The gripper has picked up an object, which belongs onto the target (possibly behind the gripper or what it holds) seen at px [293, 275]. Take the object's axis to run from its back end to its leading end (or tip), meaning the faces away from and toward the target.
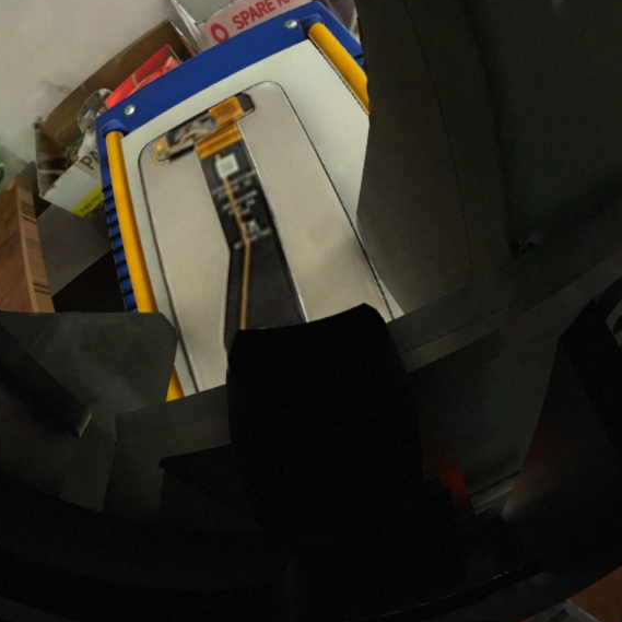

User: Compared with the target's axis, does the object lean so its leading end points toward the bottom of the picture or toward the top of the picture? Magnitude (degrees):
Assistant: 0°

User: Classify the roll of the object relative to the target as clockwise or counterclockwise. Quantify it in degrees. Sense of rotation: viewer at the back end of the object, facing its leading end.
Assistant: 1° clockwise

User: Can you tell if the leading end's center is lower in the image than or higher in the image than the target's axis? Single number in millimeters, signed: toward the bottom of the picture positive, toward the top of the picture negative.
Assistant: 1.4

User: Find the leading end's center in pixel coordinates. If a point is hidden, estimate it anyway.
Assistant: (259, 278)

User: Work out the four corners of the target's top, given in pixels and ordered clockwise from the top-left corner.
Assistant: (116, 135), (314, 32), (544, 468), (250, 571)

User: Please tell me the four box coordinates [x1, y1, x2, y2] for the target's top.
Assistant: [116, 32, 544, 571]

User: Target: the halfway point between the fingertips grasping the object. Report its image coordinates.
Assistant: (248, 267)

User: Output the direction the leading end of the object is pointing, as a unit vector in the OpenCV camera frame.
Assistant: [0.29, 0.26, 0.92]

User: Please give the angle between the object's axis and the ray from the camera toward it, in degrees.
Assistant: 20

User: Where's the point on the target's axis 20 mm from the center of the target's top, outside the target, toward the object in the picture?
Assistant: (280, 263)

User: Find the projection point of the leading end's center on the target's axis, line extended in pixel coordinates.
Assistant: (290, 272)

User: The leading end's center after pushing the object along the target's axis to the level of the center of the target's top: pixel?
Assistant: (264, 281)

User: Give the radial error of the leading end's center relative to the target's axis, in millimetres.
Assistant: 10.9
